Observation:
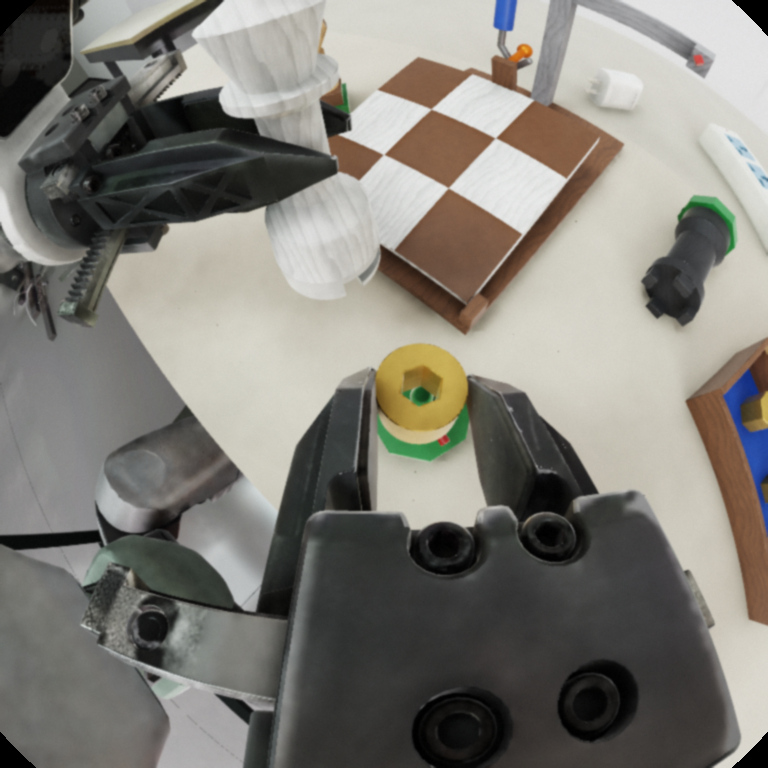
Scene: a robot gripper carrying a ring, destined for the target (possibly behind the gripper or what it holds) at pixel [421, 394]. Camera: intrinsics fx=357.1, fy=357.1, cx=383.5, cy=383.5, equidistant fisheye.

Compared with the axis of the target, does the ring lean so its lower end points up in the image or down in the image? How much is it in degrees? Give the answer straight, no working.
7° down
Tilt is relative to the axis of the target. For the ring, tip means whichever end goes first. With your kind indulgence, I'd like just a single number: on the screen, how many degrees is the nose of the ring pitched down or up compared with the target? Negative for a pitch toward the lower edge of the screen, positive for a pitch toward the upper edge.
-7°
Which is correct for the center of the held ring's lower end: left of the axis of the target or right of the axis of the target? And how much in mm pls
1.6 mm left
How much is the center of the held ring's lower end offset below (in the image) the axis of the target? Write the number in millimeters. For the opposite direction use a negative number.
7.1
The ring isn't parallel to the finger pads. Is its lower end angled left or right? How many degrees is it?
0°
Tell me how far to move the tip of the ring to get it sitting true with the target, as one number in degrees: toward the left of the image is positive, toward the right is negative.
-3°
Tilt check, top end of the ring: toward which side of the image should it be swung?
Left
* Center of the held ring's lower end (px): [417, 404]
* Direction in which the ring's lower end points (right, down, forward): [0.03, 0.36, 0.93]
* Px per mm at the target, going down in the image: 2.6
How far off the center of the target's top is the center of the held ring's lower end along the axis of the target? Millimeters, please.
Can't tell exactly when looking along the axis: probably 10 to 24 mm. A look from the side would settle it.
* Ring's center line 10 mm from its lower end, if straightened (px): [418, 397]
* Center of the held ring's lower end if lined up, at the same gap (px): [422, 382]
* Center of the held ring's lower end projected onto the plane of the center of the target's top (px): [417, 413]
